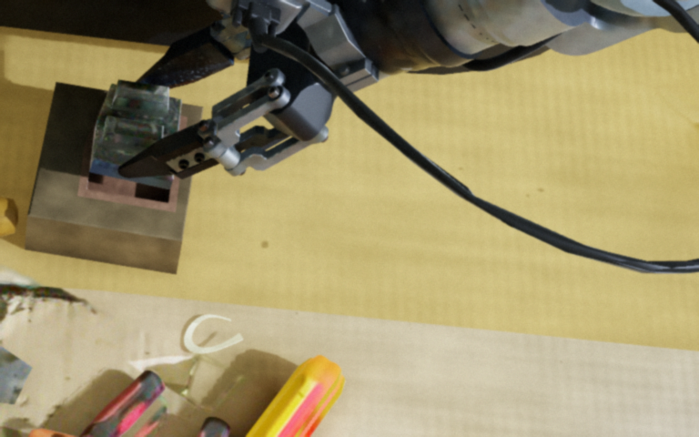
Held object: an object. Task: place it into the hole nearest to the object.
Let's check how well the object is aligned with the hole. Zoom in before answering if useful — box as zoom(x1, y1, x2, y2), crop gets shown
zoom(40, 90, 200, 250)
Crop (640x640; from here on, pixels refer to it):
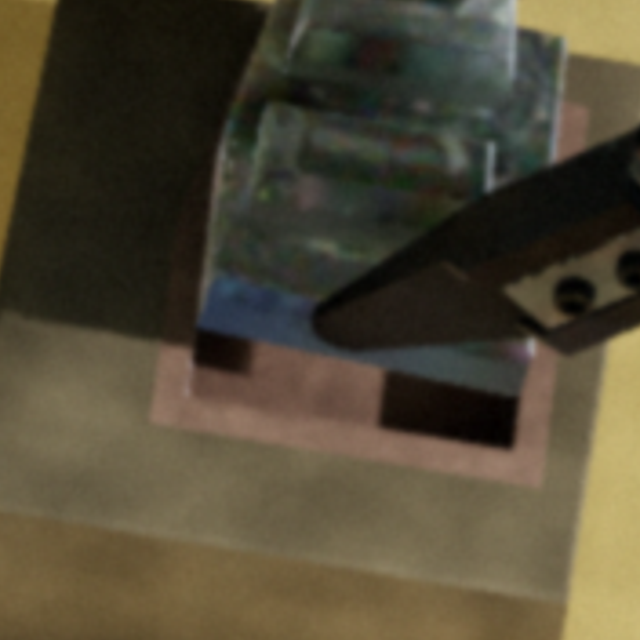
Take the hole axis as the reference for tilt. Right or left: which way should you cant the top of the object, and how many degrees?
Left, 6 degrees
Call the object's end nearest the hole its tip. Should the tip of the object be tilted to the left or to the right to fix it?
The tip should be tilted to the right.
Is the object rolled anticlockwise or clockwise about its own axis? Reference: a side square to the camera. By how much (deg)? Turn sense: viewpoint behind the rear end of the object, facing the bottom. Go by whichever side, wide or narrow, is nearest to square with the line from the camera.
Anticlockwise, 6 deg
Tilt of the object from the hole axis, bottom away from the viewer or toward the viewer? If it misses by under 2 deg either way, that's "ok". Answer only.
ok
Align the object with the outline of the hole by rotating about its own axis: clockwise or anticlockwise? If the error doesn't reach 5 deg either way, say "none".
none
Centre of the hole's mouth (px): x=372, y=260
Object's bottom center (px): x=377, y=204
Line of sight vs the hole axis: 38 deg
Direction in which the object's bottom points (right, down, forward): [-0.26, 0.57, 0.78]
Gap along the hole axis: 12.0 mm
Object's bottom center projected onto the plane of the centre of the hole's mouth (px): x=369, y=261
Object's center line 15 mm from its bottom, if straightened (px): x=388, y=133
